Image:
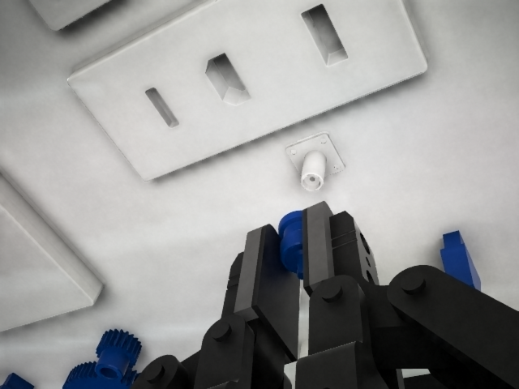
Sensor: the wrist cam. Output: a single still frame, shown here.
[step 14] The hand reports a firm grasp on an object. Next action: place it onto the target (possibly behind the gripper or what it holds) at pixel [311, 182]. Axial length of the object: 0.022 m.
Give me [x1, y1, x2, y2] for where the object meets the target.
[220, 110, 390, 280]
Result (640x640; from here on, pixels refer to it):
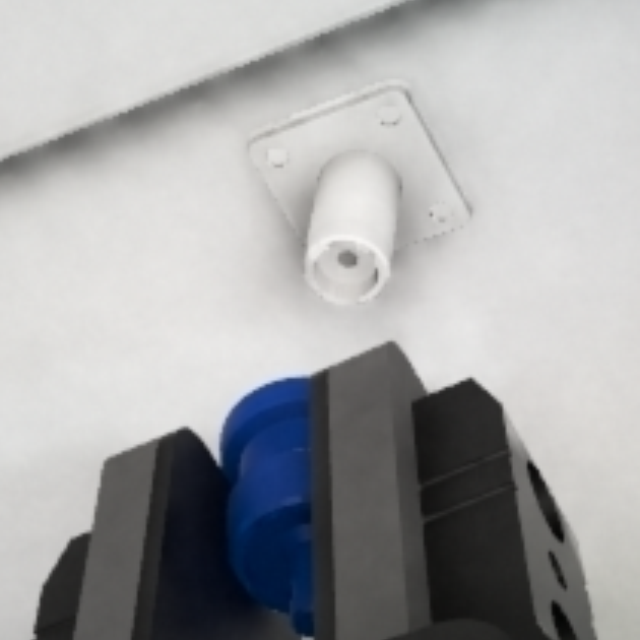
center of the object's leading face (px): (304, 438)
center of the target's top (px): (345, 272)
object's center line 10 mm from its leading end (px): (309, 519)
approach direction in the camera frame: [0.17, -0.61, 0.78]
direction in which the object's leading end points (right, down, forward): [0.02, -0.60, 0.80]
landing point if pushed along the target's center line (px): (338, 236)
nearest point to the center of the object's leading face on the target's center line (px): (313, 476)
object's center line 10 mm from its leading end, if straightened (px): (291, 520)
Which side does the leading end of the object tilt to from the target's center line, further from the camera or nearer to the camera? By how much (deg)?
1° further
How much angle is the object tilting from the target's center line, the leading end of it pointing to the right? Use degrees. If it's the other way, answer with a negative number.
-8
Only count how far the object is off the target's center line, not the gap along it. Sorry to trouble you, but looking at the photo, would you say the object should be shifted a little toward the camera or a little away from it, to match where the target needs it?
away
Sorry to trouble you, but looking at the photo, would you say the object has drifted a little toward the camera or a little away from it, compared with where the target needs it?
toward
